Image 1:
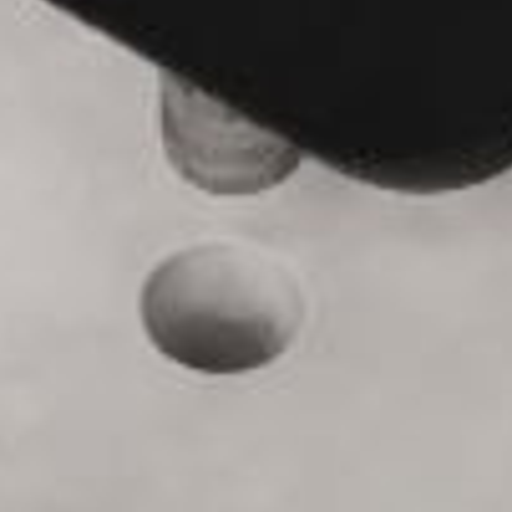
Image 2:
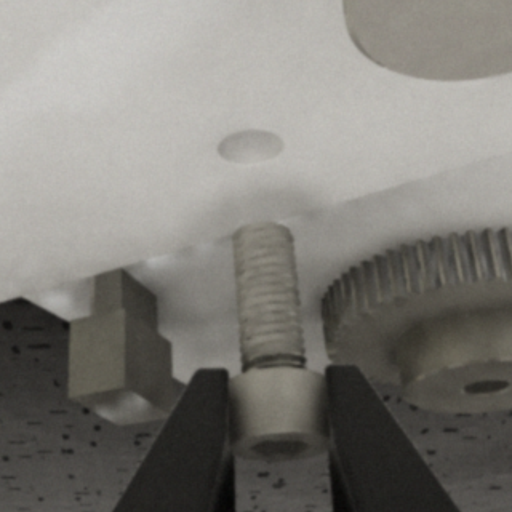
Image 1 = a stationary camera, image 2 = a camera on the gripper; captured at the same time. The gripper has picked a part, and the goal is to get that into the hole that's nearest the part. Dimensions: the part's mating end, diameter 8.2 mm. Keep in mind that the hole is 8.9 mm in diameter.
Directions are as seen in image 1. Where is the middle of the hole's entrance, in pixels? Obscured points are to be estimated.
(222, 304)
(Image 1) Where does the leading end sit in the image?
(235, 136)
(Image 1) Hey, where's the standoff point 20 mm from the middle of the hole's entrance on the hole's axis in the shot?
(223, 78)
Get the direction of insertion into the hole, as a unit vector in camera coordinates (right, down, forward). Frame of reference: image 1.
[0.01, 0.62, 0.79]
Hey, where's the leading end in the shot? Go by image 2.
(262, 235)
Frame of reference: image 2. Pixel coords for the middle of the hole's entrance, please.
(250, 148)
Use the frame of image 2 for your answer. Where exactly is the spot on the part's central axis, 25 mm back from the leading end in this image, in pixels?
(278, 420)
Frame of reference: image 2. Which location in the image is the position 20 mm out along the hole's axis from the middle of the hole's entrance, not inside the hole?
(261, 281)
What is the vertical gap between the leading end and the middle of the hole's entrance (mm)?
12.6 mm
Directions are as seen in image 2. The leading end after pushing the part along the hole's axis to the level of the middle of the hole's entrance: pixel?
(256, 155)
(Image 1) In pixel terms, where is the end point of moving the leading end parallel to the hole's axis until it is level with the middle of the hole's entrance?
(234, 276)
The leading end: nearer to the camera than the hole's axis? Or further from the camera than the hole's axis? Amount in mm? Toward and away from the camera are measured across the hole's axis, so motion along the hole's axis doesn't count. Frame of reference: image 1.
Further, 2.0 mm
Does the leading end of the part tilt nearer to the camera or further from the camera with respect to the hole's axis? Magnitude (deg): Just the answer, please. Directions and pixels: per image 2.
0°
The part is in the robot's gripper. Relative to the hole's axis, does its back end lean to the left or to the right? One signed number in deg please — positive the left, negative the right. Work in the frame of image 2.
0
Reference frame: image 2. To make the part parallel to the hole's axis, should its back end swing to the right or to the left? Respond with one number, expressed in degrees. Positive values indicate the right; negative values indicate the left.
0
